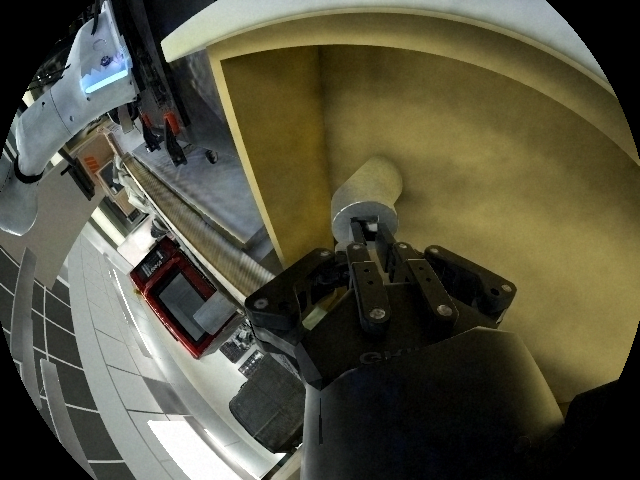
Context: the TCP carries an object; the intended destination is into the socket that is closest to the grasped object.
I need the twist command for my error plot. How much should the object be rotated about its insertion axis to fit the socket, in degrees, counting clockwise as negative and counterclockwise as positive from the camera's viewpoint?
9°
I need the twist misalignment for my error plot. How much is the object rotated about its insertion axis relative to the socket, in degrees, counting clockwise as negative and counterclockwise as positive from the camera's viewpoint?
-9°
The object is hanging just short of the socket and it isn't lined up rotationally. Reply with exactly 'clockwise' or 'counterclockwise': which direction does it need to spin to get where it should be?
counterclockwise
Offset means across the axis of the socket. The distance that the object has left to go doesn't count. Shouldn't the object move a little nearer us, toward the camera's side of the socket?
No
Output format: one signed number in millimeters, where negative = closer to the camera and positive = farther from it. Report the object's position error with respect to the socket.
-2
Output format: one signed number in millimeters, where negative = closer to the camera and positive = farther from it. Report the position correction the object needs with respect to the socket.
2
